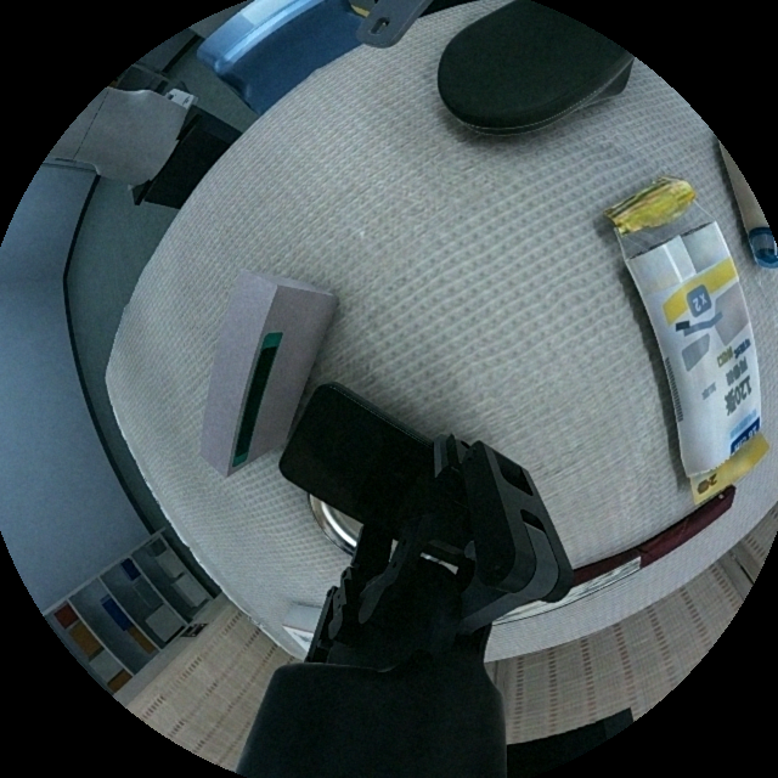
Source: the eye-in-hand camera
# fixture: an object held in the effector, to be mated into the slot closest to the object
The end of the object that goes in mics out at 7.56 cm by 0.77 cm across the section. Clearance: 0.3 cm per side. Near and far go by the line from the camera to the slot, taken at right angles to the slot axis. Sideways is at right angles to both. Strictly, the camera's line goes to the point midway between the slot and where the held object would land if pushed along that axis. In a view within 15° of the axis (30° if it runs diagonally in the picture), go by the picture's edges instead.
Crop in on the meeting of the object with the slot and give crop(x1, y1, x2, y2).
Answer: crop(210, 260, 540, 590)
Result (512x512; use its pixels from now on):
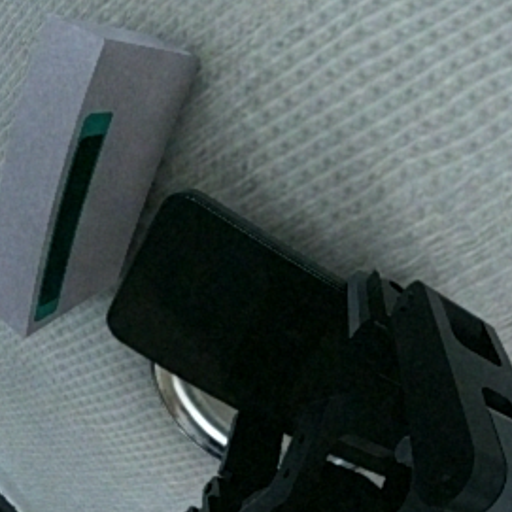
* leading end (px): (133, 260)
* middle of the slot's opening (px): (65, 227)
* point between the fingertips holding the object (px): (312, 358)
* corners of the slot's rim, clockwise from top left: (81, 136), (104, 133), (57, 297), (38, 308)
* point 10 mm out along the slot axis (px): (83, 240)
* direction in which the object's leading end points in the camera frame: [-0.85, -0.53, -0.07]
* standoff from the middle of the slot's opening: 33 mm
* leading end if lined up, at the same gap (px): (128, 271)
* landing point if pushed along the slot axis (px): (70, 216)
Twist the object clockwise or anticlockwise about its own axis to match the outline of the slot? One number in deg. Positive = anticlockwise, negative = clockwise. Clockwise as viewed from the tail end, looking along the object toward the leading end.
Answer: -1
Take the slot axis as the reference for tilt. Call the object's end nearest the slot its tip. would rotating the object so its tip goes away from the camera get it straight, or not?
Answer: yes
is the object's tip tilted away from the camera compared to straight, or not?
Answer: no
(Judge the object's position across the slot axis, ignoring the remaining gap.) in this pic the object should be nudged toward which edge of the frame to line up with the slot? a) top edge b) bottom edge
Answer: b
